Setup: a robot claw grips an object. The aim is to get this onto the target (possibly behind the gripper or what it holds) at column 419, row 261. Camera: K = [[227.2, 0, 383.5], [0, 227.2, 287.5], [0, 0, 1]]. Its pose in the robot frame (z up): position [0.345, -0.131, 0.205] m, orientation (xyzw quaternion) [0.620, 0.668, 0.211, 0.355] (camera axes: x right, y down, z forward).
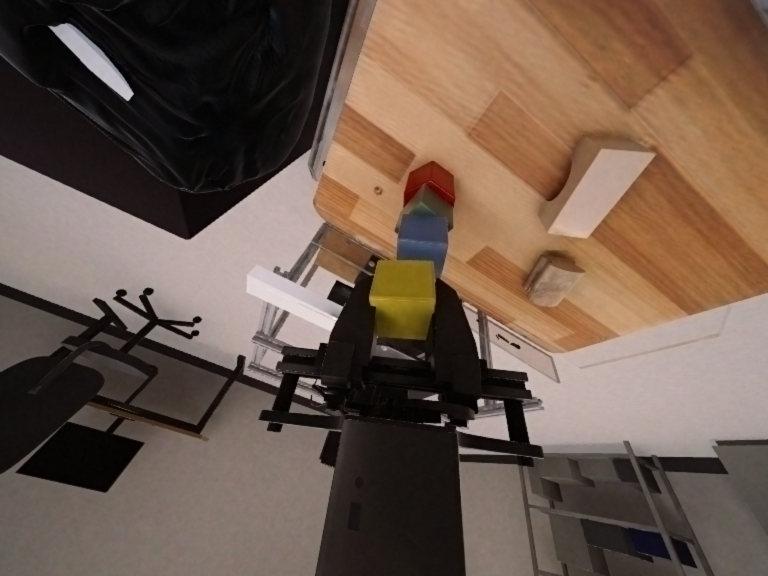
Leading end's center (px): [405, 280]
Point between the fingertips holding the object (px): [404, 291]
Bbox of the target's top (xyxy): [395, 238, 449, 281]
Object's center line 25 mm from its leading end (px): [402, 314]
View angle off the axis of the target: 40°
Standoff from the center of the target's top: 18 mm
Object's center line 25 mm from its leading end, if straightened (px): [398, 316]
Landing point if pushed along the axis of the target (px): [410, 260]

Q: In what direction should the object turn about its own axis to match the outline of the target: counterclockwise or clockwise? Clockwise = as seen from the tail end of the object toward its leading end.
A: Clockwise

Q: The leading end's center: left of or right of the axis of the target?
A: Left

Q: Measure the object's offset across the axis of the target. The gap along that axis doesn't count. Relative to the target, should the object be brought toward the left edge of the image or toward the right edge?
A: It should be brought toward the right edge.

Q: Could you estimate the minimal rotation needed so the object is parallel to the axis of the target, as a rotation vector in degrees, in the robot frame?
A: [4, 5, 0]

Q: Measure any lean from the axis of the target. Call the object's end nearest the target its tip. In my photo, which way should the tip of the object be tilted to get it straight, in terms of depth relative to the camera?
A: Toward the camera

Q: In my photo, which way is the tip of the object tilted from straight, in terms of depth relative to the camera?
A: Away from the camera

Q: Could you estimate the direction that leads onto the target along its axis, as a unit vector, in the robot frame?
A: [0.00, 0.00, -1.00]

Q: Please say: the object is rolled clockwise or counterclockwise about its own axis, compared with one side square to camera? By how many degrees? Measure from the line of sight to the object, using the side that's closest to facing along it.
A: Counterclockwise, 6°
